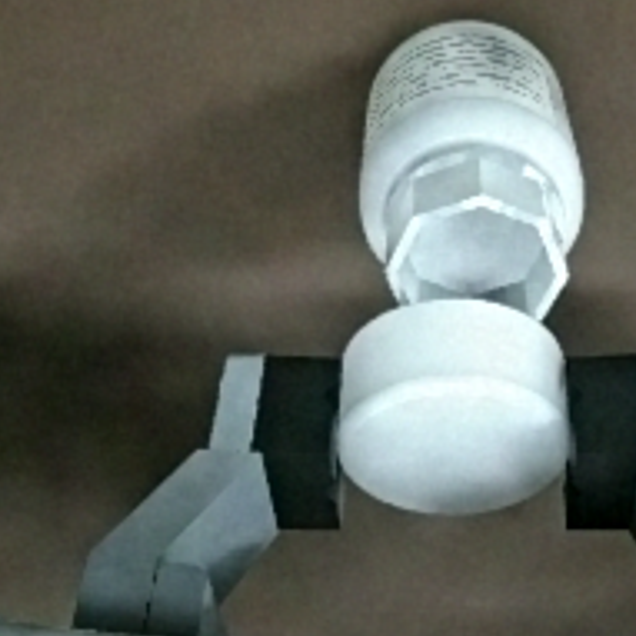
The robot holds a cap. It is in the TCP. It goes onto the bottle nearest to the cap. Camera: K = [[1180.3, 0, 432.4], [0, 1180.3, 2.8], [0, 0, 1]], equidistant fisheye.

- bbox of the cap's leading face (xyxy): [342, 297, 563, 434]
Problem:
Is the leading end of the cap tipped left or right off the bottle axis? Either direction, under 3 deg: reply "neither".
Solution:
neither
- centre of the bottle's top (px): [476, 274]
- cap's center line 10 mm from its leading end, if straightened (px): [454, 418]
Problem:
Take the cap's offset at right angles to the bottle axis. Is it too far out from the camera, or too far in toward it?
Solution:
Too far out from the camera, 11.4 mm.
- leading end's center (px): [453, 370]
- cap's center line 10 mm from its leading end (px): [453, 430]
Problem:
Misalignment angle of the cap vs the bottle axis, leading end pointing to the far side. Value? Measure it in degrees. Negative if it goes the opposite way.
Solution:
-13
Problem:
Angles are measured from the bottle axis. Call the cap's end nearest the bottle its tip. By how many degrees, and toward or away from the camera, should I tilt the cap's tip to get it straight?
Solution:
13 degrees, away from the camera.
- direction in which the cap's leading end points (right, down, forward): [0.00, -0.54, 0.84]
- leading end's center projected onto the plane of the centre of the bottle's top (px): [452, 344]
